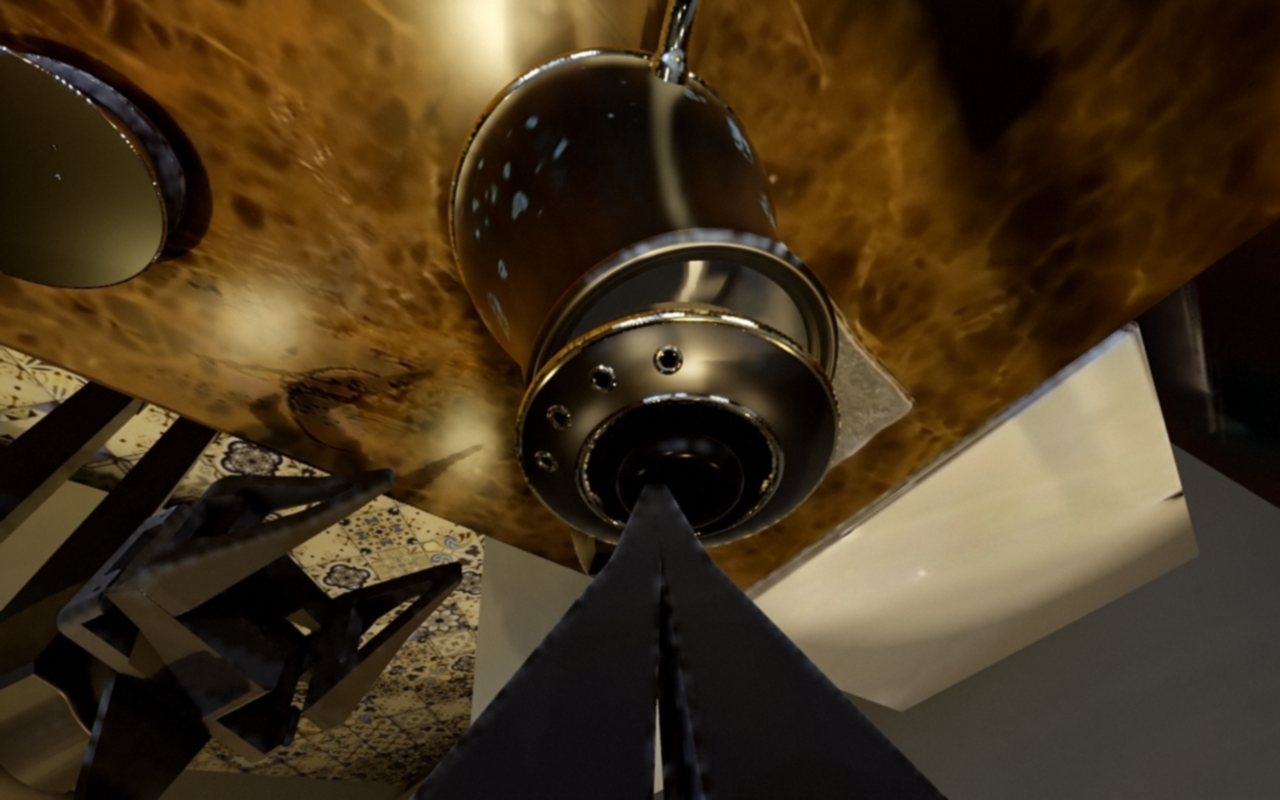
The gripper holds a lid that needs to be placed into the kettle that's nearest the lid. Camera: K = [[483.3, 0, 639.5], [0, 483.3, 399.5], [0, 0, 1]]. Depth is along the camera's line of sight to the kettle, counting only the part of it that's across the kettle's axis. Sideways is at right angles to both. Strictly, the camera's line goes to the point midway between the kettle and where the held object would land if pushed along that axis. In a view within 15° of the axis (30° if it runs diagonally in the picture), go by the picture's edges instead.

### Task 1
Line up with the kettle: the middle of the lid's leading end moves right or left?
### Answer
right
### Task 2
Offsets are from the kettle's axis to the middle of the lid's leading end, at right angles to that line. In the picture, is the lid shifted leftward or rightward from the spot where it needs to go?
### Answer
It's shifted leftward.
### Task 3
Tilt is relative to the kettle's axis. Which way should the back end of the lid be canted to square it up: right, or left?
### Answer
It should be canted right.
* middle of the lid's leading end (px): (673, 417)
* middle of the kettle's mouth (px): (690, 395)
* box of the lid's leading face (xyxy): [543, 300, 803, 501]
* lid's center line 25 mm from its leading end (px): (680, 486)
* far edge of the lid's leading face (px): (708, 496)
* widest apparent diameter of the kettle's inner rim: 300 px
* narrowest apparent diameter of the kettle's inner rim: 234 px
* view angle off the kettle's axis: 39°
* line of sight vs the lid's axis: 40°
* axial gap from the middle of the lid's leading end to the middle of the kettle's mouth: 7.7 mm
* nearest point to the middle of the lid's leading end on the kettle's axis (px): (697, 411)
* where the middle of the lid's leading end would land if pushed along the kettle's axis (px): (666, 400)
